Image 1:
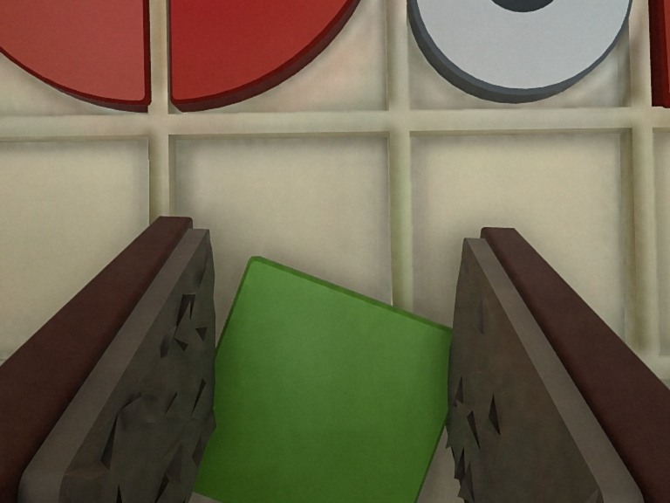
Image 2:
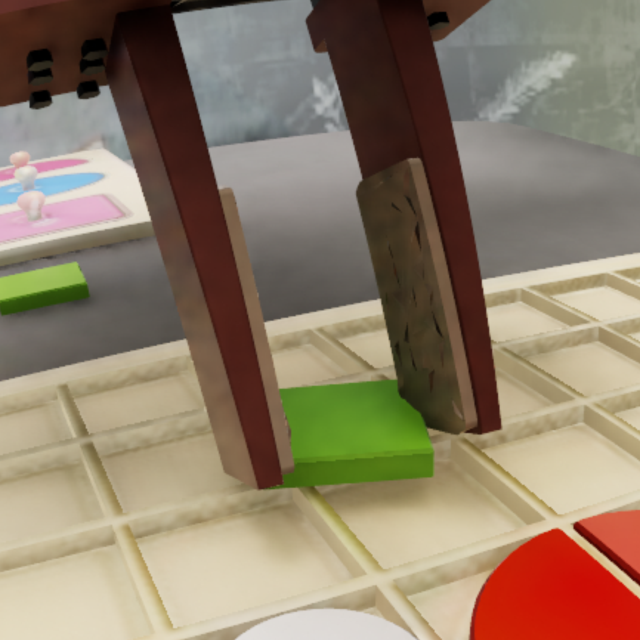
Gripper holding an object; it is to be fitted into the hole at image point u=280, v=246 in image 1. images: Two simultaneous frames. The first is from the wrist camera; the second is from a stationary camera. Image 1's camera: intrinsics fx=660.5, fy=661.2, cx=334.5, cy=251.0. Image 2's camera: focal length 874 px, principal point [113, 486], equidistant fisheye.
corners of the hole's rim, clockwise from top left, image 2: [304, 476], [451, 438], [547, 519], [383, 570]
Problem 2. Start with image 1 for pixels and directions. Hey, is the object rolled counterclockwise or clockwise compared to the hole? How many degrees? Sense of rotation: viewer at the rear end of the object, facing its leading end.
21 deg clockwise
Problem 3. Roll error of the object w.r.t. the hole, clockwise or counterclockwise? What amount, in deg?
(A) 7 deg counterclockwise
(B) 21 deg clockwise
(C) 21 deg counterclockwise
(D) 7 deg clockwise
B
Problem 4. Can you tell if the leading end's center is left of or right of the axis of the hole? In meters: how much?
0.0050 m right
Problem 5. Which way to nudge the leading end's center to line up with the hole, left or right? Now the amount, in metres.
0.0050 m left
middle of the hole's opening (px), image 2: [422, 496]
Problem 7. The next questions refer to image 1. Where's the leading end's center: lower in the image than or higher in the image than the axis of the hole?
lower
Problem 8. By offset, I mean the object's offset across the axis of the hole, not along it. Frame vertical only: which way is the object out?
Toward the bottom
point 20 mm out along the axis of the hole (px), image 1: [257, 238]
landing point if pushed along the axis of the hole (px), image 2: [342, 451]
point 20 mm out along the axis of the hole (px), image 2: [423, 369]
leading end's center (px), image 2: [342, 442]
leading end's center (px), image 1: [322, 401]
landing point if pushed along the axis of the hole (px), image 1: [322, 399]
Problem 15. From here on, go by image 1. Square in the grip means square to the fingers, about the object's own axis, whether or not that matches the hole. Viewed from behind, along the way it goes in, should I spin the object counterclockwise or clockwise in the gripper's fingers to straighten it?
counterclockwise
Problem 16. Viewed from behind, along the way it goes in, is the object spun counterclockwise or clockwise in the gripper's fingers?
clockwise
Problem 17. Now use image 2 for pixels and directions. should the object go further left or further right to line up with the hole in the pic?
further right
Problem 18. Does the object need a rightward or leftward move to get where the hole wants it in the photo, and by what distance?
Rightward, 12.2 mm
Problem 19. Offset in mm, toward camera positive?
-13.8 mm
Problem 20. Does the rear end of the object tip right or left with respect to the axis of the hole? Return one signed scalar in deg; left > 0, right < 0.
1
